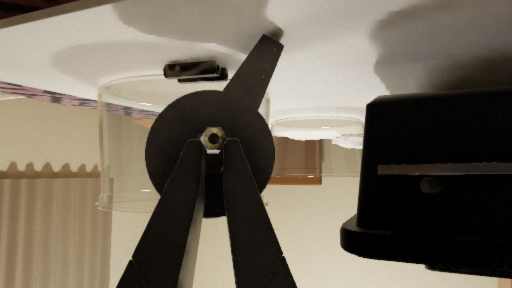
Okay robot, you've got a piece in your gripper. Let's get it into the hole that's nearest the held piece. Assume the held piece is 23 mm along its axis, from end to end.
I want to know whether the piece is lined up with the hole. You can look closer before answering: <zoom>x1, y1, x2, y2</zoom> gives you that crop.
<zoom>150, 100, 250, 200</zoom>
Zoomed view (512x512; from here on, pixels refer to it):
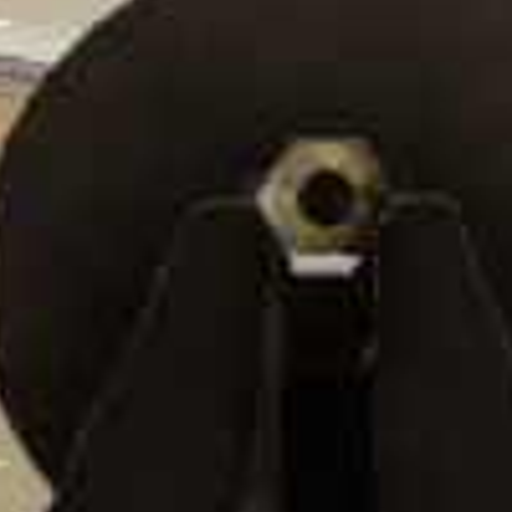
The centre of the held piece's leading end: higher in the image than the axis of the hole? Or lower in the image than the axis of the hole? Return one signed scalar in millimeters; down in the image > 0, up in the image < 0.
-2.6
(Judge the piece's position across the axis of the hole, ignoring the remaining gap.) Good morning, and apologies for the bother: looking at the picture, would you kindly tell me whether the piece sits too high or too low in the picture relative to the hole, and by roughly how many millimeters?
Too high, by 2.6 mm
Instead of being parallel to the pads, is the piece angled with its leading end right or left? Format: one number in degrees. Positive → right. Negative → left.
-4
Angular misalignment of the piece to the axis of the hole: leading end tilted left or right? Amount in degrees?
0°
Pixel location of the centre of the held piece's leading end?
[321, 226]
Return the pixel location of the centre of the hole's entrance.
[313, 273]
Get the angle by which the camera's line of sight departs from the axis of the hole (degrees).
3°
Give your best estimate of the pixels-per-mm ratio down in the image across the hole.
16.7
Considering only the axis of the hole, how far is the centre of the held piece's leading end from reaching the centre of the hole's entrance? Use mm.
Hard to tell when looking along the axis: probably 1 to 14 mm. A side view would help.
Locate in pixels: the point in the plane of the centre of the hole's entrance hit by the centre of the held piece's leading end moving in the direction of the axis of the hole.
[320, 231]
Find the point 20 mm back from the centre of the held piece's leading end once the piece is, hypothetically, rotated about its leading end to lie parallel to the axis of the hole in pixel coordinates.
[325, 197]
